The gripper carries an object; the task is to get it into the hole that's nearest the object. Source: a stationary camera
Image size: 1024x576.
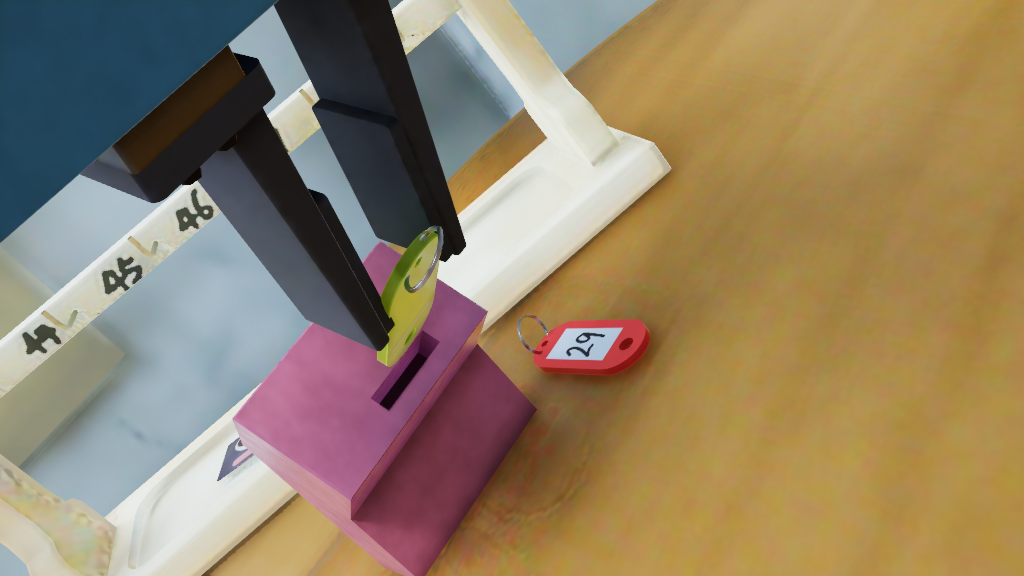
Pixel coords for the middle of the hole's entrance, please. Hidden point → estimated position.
[405, 369]

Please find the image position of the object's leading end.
[404, 344]

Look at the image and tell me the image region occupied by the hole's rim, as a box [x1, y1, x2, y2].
[370, 330, 440, 410]

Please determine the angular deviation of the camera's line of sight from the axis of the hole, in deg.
20 degrees

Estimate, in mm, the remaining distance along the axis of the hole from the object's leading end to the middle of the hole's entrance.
15 mm

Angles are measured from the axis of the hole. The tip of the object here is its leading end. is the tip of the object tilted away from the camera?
no

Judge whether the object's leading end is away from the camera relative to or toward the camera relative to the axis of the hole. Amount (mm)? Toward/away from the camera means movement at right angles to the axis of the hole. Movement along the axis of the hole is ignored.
away, 1 mm

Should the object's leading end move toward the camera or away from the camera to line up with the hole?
toward

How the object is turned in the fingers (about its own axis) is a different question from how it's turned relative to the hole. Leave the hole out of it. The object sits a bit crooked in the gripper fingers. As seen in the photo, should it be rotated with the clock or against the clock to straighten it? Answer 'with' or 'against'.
with

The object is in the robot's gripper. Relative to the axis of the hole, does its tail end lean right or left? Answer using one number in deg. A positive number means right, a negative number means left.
-1
